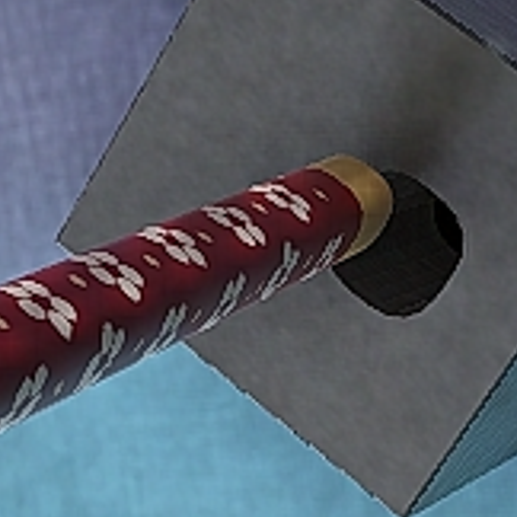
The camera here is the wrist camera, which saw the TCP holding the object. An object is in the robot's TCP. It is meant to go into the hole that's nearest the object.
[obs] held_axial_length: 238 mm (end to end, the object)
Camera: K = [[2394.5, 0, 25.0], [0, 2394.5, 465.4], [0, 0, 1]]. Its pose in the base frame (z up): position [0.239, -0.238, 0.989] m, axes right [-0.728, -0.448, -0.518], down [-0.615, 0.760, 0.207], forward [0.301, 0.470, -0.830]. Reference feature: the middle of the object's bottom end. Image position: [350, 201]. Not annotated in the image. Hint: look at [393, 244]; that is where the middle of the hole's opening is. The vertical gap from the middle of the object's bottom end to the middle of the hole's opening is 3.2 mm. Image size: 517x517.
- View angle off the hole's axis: 24°
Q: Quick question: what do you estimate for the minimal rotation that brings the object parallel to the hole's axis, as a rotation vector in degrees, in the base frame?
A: [-1, 5, 0]
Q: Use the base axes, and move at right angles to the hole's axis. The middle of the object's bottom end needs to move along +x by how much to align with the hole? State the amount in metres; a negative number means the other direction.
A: -0.004
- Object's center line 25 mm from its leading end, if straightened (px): [217, 239]
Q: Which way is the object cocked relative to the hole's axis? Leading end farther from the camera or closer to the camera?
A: Farther
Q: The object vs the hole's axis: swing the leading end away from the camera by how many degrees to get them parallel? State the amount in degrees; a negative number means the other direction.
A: -4
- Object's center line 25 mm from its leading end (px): [243, 249]
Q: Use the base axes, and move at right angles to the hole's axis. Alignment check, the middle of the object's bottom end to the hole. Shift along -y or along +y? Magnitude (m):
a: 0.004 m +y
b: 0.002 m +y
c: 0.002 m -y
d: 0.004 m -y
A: b
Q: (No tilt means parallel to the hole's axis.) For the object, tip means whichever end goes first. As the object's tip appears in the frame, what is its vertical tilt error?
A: Tip tilted up
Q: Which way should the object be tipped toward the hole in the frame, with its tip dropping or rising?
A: dropping
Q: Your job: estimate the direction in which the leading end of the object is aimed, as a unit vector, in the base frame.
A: [0.08, 0.02, -1.00]
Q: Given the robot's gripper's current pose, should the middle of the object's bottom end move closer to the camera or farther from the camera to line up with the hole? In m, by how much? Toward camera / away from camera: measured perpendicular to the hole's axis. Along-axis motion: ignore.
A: 0.001 m closer
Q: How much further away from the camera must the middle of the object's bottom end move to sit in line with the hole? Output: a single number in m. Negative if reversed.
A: -0.001
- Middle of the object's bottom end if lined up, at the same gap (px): [378, 249]
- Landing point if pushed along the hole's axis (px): [365, 197]
